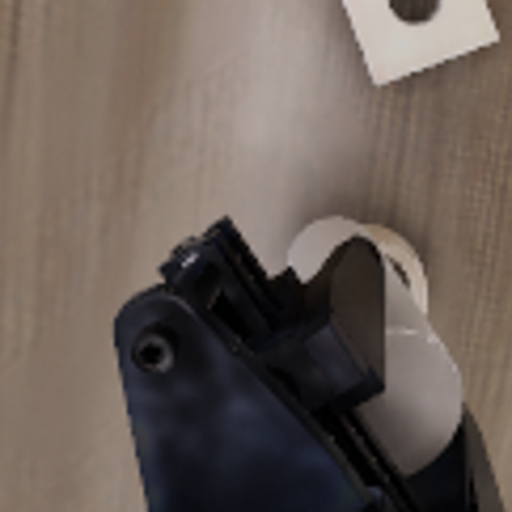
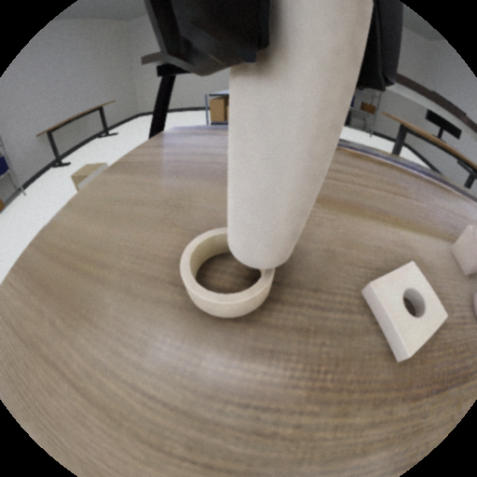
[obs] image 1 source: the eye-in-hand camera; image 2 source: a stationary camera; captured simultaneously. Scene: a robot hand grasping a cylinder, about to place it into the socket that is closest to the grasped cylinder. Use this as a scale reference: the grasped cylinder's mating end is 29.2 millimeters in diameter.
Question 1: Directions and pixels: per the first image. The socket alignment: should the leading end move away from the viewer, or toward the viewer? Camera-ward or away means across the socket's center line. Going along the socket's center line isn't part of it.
Away
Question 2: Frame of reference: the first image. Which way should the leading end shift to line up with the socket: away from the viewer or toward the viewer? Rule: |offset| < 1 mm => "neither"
Away
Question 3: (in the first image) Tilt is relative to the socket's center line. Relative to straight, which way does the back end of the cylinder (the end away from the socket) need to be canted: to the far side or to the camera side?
Far side
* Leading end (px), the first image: (333, 262)
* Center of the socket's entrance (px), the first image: (364, 300)
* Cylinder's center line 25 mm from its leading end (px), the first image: (344, 289)
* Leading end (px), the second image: (260, 240)
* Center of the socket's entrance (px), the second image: (227, 259)
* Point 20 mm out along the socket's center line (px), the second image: (225, 223)
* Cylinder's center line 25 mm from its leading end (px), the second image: (270, 197)
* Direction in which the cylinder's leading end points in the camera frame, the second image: [-0.04, 0.59, 0.80]
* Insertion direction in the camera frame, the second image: [0.00, 0.69, 0.72]
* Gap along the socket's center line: 0.0030 m
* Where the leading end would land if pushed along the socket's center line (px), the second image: (260, 244)
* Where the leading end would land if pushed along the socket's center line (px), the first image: (333, 259)
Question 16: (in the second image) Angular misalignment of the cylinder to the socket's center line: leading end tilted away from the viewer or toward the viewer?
Away
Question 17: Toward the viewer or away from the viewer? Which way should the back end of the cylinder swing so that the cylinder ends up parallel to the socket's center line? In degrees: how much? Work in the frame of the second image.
7° away
